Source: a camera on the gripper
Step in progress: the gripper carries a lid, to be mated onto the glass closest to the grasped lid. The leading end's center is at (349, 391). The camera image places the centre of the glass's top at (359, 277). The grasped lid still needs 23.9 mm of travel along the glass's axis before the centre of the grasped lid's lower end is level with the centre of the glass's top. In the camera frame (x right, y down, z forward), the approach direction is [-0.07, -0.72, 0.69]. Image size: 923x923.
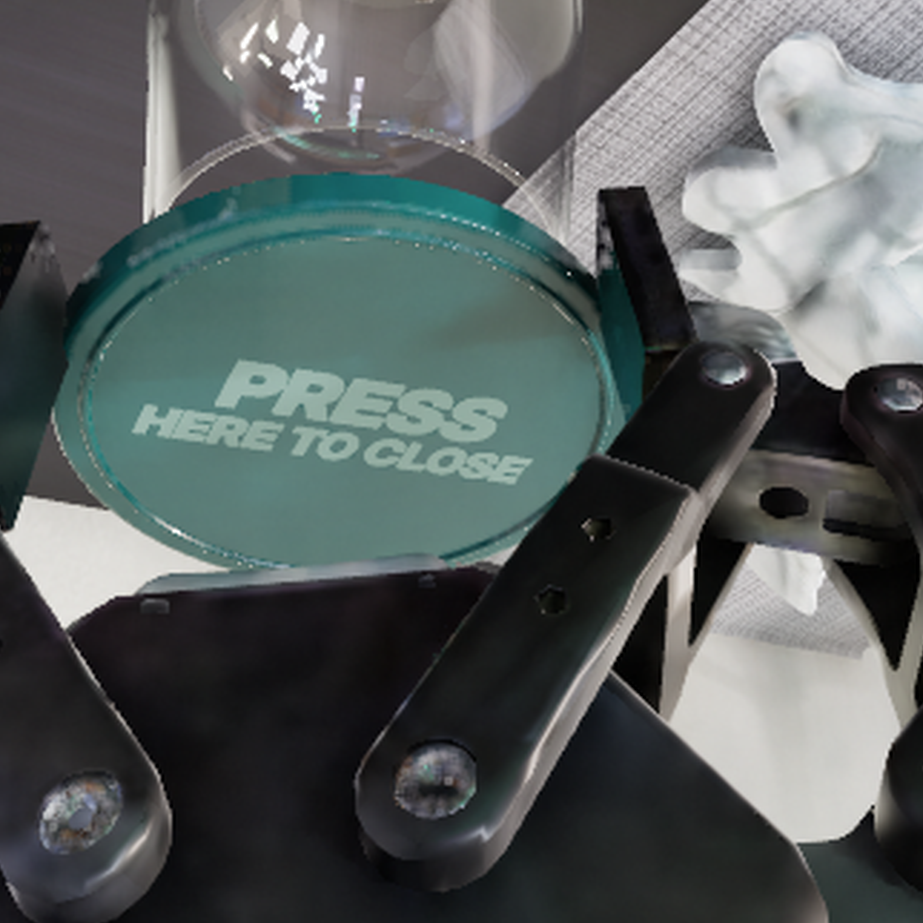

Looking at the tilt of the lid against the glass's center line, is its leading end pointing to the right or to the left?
Left

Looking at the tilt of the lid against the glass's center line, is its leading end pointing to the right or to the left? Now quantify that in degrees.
Left, 1.5 deg

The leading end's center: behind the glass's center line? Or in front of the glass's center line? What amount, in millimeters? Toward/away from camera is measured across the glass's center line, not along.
In front, 0.4 mm

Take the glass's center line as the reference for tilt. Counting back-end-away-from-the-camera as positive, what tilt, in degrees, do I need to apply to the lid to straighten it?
6.3 degrees

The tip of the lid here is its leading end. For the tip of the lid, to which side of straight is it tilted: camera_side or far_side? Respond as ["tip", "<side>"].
["tip", "far_side"]
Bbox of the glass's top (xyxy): [139, 121, 567, 400]
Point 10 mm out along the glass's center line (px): (356, 323)
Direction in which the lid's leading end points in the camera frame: [-0.11, -0.64, 0.76]
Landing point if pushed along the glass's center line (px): (356, 275)
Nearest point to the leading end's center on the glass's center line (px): (352, 393)
